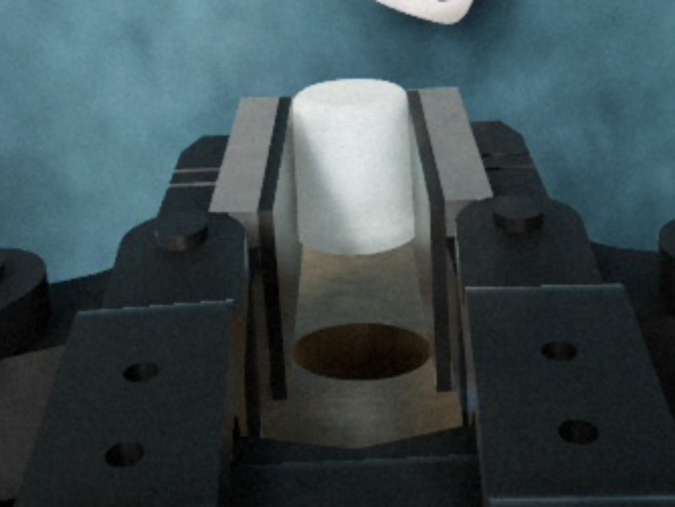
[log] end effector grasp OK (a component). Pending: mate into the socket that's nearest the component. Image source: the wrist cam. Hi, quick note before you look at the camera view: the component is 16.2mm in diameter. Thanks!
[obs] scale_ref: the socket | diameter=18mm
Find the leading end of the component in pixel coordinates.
(357, 230)
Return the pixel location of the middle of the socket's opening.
(361, 350)
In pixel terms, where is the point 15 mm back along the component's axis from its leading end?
(351, 120)
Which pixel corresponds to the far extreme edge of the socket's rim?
(361, 323)
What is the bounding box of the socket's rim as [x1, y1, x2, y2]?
[291, 323, 431, 380]
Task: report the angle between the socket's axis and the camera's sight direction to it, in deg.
67 degrees
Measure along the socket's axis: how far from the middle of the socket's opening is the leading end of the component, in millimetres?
14.8 mm
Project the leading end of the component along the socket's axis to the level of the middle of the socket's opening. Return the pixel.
(359, 339)
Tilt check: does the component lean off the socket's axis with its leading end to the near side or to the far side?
Far side
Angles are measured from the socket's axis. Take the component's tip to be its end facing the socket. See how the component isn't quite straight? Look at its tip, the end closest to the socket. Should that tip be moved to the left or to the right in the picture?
Left
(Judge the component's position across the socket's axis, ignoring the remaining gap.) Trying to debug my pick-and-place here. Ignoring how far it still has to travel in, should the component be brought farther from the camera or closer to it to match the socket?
Closer
